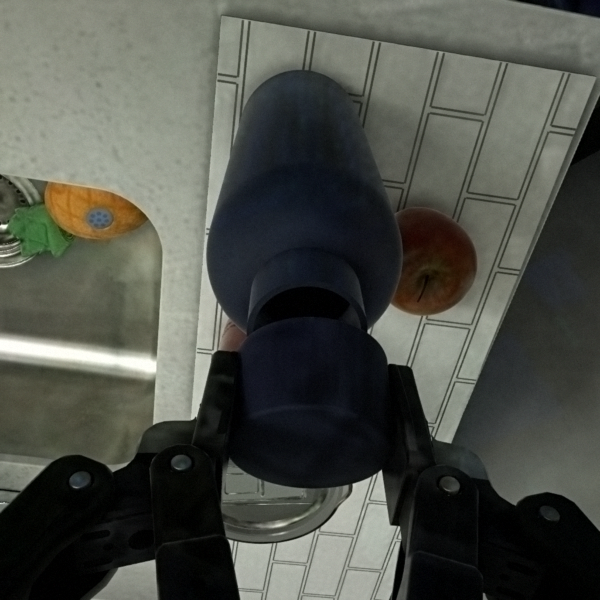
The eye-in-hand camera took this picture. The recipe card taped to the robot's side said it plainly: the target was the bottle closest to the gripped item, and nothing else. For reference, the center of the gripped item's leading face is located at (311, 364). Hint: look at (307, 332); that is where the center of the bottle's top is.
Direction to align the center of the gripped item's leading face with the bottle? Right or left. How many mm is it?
1 mm left

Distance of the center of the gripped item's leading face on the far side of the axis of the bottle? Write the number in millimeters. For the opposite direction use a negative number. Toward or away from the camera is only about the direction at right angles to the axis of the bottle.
0

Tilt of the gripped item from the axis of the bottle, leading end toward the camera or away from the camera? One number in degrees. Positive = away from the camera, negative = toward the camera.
-15.9

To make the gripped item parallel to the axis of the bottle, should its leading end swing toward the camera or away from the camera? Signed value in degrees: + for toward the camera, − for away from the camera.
-15.9

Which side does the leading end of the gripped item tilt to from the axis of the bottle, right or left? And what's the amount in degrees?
3.4° right

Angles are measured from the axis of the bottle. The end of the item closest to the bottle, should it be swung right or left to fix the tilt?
It should be swung left.
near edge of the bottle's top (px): (304, 280)
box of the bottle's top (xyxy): [247, 281, 367, 379]
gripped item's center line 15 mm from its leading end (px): (309, 410)
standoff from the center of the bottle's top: 15 mm
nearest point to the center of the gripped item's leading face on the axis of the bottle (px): (308, 362)
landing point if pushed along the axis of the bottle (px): (309, 334)
